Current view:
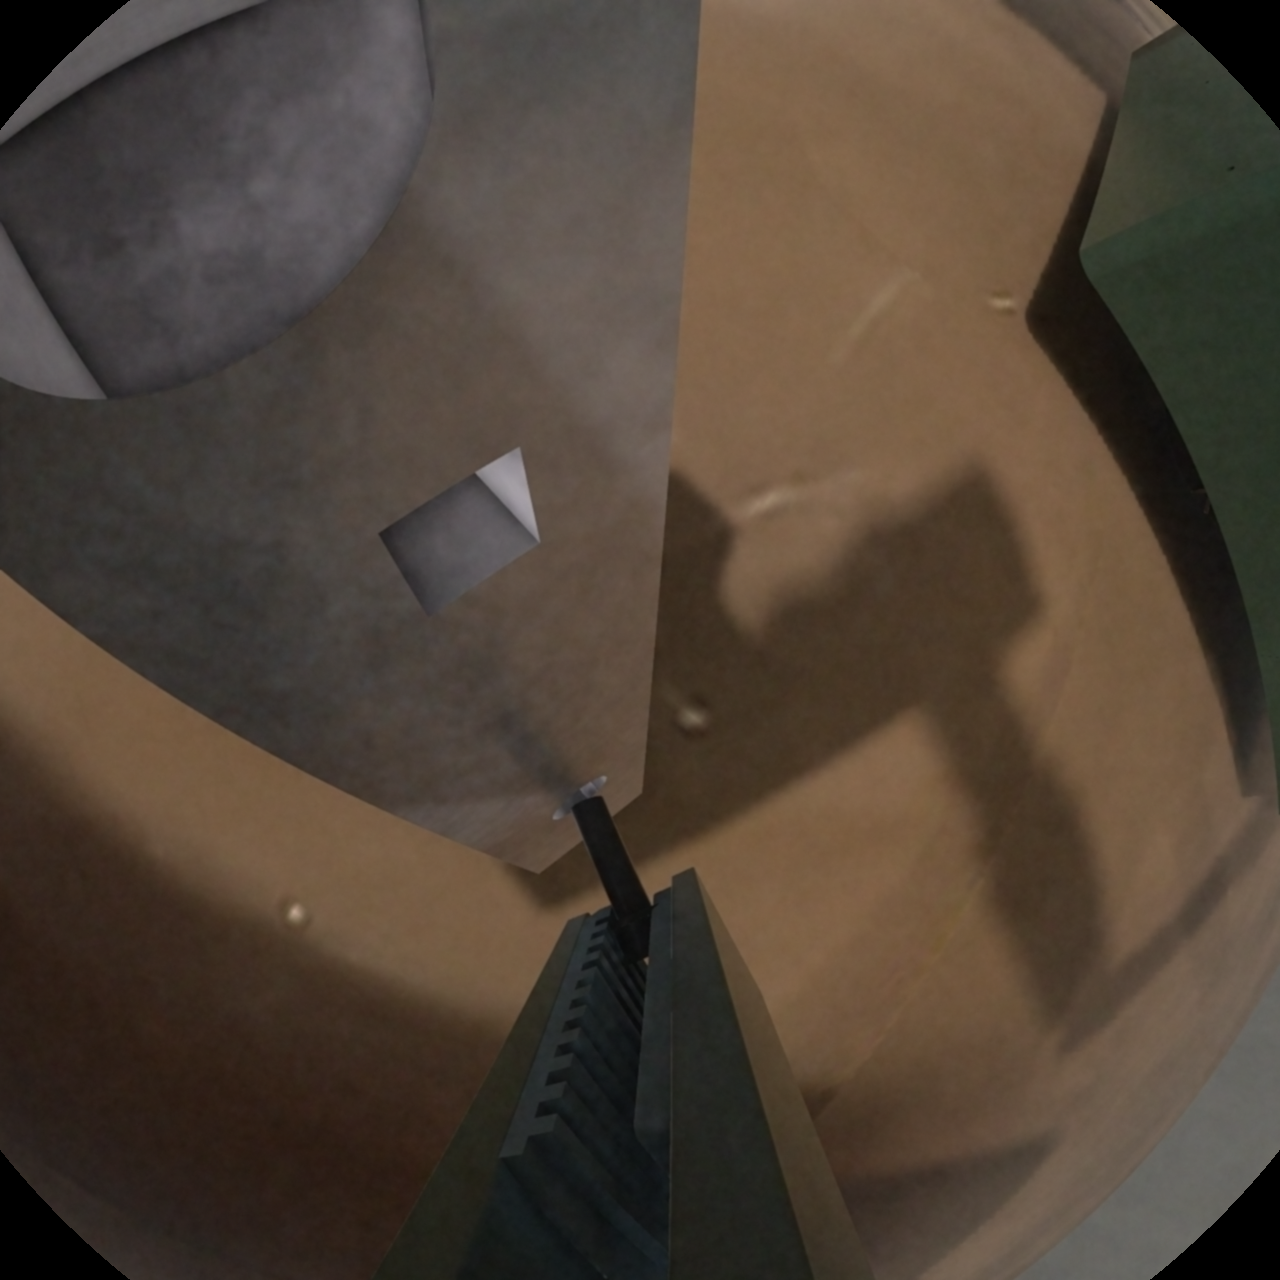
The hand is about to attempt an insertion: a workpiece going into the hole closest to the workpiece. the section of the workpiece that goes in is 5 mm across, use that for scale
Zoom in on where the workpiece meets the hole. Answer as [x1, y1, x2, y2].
[520, 740, 780, 1000]
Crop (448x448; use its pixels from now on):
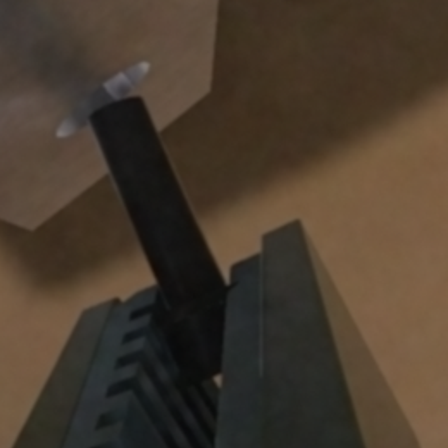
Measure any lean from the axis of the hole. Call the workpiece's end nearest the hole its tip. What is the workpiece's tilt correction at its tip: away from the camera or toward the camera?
The tip needs 4° toward the camera.
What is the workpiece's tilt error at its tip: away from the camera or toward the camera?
The tip is off by 4° away from the camera.
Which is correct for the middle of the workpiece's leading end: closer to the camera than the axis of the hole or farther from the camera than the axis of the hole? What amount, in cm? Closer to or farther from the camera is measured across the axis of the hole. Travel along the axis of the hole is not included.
Closer, 0.2 cm
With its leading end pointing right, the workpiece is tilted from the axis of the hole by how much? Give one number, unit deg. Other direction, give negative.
16
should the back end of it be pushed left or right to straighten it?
right
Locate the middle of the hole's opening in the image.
(103, 100)
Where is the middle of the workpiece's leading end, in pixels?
(115, 109)
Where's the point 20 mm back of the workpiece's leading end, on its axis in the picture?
(214, 334)
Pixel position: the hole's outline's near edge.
(95, 90)
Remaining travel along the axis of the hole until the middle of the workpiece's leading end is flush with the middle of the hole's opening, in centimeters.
0.2 cm
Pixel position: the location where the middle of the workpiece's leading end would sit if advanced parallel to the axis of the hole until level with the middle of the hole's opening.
(103, 94)
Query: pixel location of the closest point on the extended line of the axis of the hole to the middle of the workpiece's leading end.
(115, 114)
